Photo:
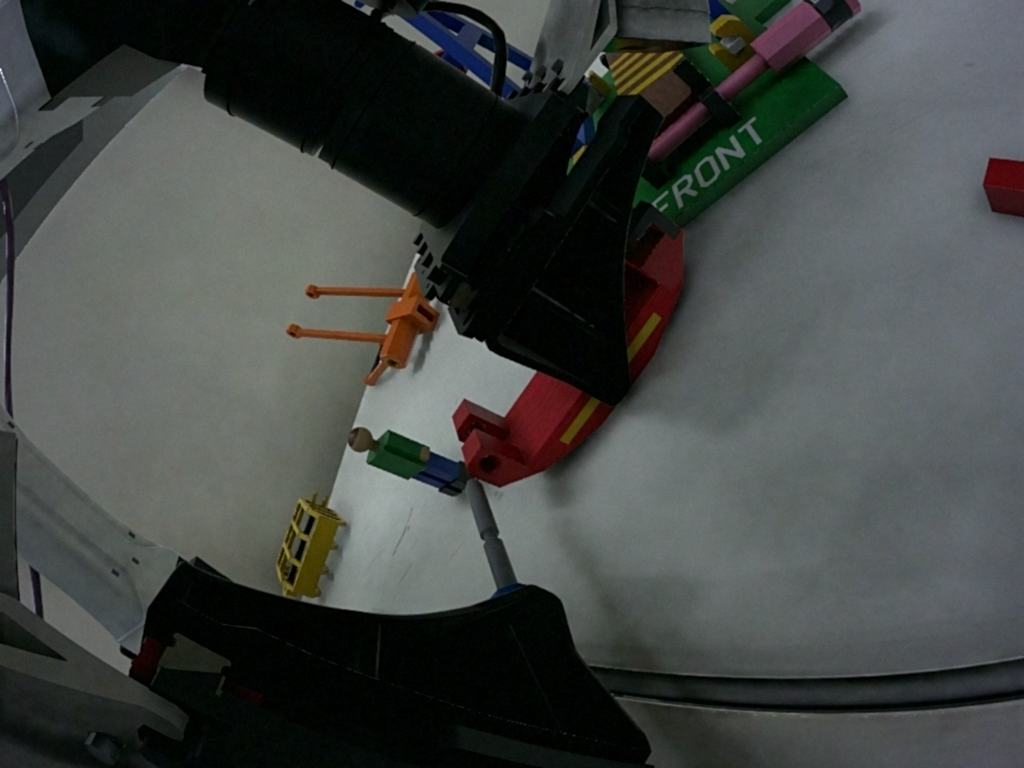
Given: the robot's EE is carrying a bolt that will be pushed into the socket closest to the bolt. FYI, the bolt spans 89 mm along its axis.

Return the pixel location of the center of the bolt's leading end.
(472, 482)
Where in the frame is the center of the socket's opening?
(476, 430)
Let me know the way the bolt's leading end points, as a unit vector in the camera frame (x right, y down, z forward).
[-0.26, -0.45, 0.86]
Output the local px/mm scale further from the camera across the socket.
1.7
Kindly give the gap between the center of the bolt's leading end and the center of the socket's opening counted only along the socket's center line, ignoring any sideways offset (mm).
29 mm
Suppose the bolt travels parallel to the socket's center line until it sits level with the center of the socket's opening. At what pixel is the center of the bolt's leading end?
(460, 446)
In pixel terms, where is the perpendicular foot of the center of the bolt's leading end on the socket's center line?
(490, 466)
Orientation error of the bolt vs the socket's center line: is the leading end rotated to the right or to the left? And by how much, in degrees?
Left, 0.1 degrees
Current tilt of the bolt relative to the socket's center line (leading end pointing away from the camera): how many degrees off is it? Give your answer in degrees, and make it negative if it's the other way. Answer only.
0.3
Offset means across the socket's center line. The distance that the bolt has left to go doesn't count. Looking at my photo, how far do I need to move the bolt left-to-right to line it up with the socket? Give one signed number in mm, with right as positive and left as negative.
+10 mm
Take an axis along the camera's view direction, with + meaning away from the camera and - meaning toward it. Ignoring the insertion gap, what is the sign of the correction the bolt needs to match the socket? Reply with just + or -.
-
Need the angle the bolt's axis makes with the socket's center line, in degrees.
0.3 degrees
